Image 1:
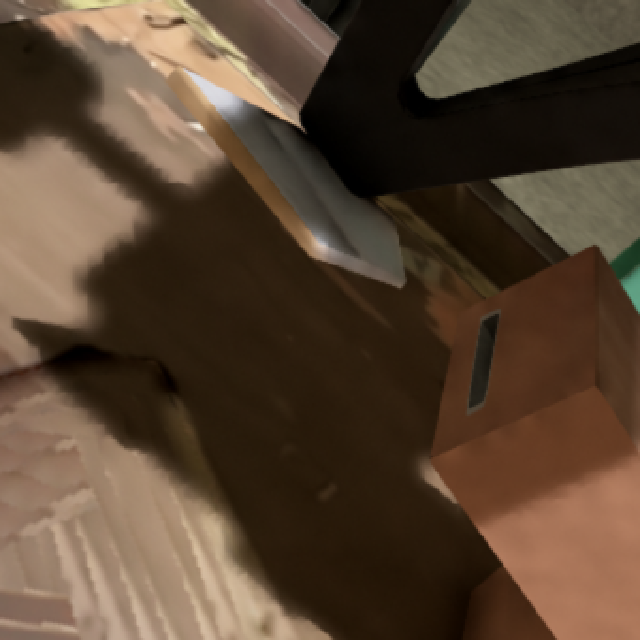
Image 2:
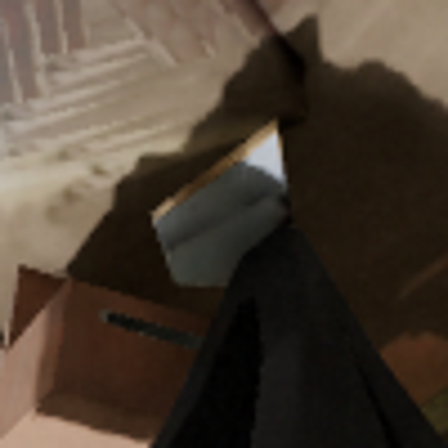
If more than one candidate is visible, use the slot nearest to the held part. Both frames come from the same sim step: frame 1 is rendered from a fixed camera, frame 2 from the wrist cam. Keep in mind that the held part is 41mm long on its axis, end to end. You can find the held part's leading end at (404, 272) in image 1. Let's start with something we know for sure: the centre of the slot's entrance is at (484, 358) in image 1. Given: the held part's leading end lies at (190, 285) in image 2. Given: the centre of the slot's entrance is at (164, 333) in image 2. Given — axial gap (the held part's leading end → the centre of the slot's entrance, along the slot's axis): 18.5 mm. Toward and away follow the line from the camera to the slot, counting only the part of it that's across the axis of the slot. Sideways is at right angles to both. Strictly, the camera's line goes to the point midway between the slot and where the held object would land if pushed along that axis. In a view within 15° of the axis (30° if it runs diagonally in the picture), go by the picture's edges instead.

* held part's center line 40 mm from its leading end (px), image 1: (178, 81)
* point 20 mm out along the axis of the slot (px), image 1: (409, 248)
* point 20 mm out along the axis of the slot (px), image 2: (210, 292)
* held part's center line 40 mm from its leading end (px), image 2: (269, 129)
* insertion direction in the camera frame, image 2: [-0.51, 0.53, 0.67]
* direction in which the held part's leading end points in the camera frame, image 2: [-0.37, 0.73, 0.58]
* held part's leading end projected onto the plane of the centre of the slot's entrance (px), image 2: (148, 323)
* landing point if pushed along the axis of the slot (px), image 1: (474, 374)
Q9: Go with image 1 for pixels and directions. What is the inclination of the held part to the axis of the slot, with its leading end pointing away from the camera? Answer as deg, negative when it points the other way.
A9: 4
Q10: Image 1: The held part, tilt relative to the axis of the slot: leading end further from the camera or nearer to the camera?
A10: further
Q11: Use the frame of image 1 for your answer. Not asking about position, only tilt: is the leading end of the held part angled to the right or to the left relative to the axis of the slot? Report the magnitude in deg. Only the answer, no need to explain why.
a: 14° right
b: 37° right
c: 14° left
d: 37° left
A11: a
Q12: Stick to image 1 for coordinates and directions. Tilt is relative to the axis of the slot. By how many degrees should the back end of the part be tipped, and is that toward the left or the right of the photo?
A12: 14°, toward the right.
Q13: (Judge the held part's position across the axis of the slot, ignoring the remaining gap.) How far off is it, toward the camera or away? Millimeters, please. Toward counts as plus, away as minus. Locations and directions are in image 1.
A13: +3.1 mm
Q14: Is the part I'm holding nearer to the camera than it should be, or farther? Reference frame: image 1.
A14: It's nearer than it should be.
